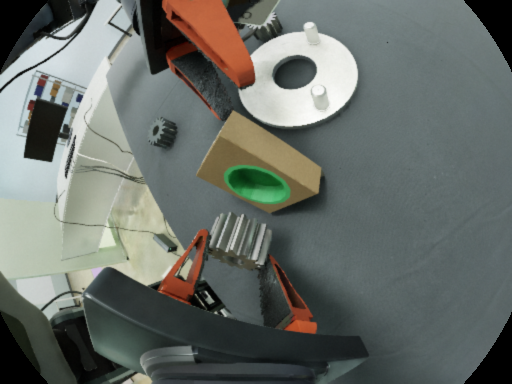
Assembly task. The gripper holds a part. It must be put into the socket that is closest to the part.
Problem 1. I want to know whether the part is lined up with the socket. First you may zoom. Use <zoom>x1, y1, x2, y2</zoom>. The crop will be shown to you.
<zoom>170, 140, 320, 290</zoom>
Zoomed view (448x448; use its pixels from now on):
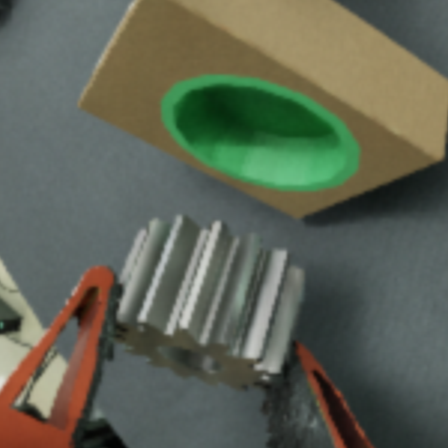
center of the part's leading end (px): [221, 263]
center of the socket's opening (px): [258, 140]
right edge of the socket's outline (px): [343, 168]
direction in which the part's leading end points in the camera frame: [0.25, -0.78, 0.58]
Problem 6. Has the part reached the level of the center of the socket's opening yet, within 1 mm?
no
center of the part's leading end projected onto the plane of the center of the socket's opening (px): [254, 160]
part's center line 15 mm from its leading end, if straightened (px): [202, 321]
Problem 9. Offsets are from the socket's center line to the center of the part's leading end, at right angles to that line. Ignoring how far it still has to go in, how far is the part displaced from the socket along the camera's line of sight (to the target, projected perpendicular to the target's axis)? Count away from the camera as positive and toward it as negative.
+11.0 mm
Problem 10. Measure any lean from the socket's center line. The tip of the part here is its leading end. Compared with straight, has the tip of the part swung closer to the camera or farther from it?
farther
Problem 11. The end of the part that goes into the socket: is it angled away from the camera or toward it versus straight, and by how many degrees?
Away from the camera, 8°
